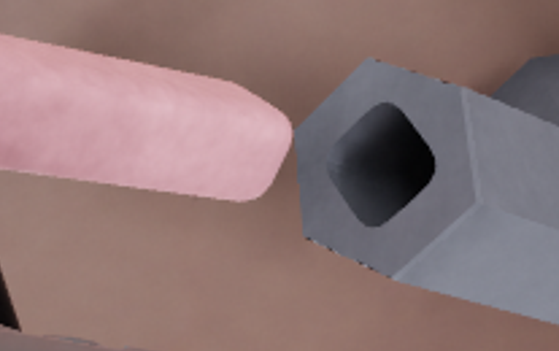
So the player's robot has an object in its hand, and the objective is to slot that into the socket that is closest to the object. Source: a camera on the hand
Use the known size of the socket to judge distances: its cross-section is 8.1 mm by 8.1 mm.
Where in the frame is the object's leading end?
(255,144)

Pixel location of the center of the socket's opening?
(379,164)

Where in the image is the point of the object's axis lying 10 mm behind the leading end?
(171,129)

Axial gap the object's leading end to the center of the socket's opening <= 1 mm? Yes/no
no

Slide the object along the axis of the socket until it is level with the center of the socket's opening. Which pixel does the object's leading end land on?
(342,172)

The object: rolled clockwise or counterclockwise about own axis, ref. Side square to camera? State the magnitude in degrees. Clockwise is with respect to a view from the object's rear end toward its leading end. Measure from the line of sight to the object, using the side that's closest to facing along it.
clockwise, 20.6°

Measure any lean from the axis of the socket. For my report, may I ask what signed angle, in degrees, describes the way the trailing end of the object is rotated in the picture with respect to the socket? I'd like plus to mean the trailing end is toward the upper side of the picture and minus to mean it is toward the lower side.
-5.0°

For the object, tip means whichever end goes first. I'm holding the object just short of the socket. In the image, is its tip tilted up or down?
Up

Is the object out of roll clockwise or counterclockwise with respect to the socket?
counterclockwise

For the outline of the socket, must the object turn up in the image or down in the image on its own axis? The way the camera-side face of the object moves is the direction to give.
down

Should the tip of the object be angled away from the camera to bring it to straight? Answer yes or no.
no

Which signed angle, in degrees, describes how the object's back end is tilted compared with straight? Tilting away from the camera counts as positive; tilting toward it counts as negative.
-5.2°

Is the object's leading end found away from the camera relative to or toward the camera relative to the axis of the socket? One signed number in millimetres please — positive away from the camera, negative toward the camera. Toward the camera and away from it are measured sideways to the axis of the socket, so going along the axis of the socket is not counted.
2.9

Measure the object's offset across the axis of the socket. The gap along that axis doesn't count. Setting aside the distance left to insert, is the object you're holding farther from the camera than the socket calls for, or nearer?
Farther
